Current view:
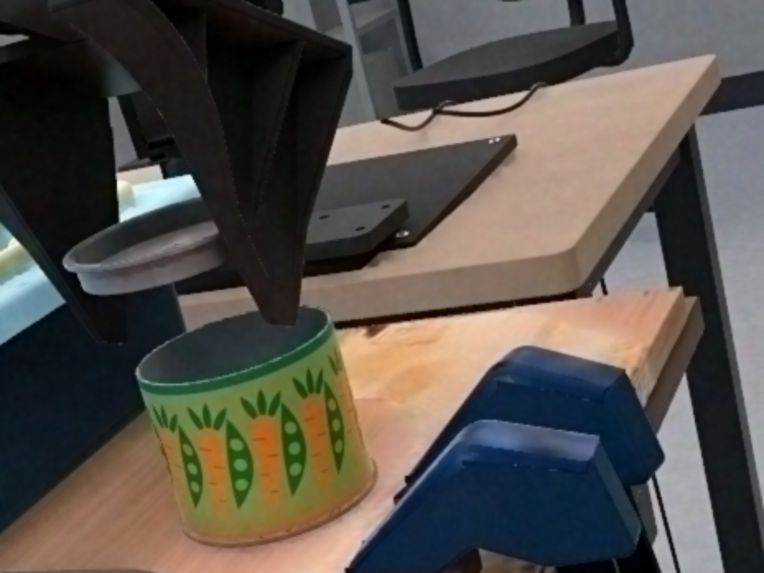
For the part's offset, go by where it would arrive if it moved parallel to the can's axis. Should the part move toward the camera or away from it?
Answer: away
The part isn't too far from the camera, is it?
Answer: No, it isn't.
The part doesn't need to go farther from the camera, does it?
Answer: Yes, it does.
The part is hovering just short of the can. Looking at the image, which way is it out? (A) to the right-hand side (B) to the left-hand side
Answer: B
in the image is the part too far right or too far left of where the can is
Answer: too far left
